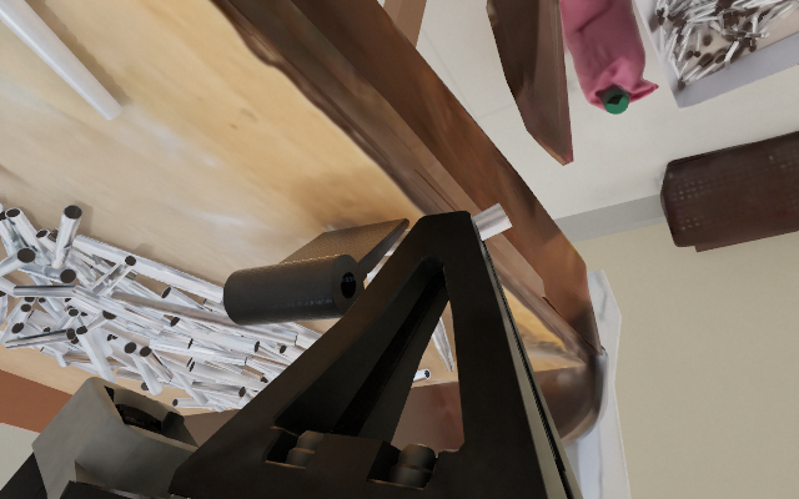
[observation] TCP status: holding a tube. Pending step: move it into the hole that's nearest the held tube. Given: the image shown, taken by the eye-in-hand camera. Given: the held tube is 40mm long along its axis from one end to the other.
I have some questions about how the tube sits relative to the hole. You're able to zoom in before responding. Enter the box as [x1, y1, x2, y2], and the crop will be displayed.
[270, 220, 400, 350]
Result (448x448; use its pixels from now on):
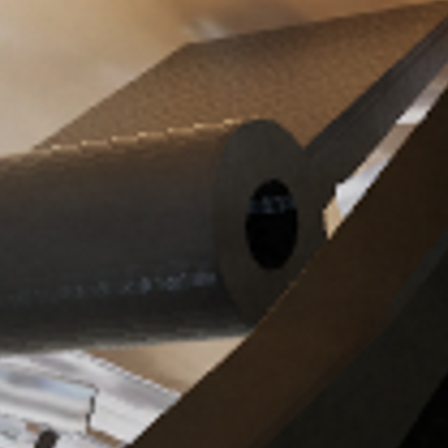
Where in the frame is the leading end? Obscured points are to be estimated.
[352, 214]
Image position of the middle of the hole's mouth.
[272, 225]
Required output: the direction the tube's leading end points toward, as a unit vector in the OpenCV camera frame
[-0.87, 0.45, 0.19]
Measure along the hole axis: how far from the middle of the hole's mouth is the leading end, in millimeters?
8 mm
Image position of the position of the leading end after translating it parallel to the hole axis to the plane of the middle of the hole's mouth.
[269, 224]
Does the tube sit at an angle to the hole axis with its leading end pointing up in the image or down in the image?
down
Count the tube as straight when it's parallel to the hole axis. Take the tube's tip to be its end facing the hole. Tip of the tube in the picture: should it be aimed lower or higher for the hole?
higher
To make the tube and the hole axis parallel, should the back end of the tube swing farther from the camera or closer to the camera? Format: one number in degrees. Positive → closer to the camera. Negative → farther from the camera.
11
